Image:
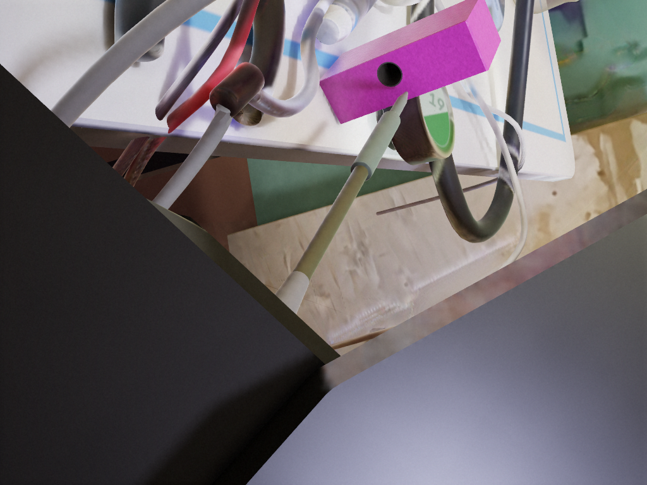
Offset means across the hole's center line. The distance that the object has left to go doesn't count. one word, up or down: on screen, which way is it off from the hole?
down
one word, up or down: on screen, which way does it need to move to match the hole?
up
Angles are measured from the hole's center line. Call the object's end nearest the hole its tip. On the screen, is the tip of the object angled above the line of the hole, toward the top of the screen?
No
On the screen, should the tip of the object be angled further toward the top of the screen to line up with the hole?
Yes
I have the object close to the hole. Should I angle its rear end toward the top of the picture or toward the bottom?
Bottom
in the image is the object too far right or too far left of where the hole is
too far right
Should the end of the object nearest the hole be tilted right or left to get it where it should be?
right
